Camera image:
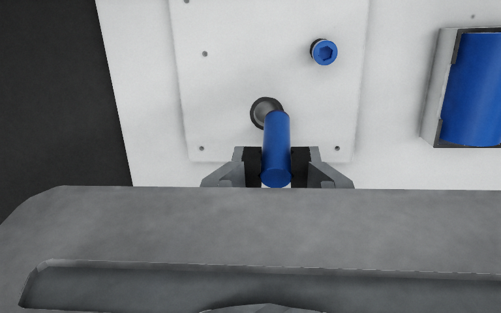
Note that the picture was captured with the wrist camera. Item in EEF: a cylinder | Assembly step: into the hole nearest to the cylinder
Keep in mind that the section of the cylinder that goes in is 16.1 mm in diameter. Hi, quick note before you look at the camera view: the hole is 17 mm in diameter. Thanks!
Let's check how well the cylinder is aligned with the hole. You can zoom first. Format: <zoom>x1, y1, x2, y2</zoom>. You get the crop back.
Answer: <zoom>230, 70, 370, 210</zoom>
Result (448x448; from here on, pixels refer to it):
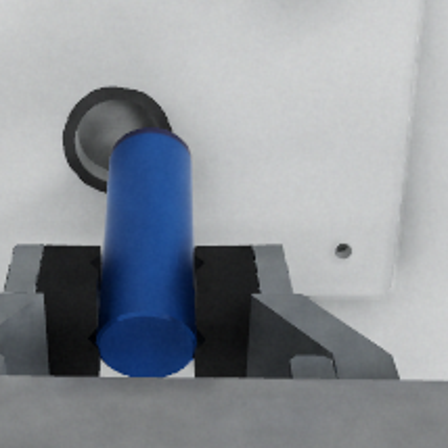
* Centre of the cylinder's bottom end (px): [150, 159]
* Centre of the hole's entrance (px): [118, 141]
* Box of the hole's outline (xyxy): [74, 99, 161, 182]
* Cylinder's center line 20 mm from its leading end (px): [149, 225]
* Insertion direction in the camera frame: [0.08, -0.39, 0.92]
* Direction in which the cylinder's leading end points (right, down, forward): [0.08, -0.68, 0.73]
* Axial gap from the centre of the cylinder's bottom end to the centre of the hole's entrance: 3 mm
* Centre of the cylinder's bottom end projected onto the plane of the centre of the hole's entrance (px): [150, 155]
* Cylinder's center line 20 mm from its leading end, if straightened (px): [149, 191]
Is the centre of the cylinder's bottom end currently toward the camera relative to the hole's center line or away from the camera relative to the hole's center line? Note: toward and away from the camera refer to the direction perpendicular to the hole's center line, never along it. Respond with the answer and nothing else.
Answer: Away
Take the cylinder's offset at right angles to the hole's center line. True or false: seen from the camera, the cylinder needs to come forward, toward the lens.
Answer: True
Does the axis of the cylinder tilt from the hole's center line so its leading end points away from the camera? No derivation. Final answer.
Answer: No
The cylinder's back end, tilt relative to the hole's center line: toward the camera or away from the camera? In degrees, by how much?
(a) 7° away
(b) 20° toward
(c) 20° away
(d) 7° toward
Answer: c
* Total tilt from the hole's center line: 20°
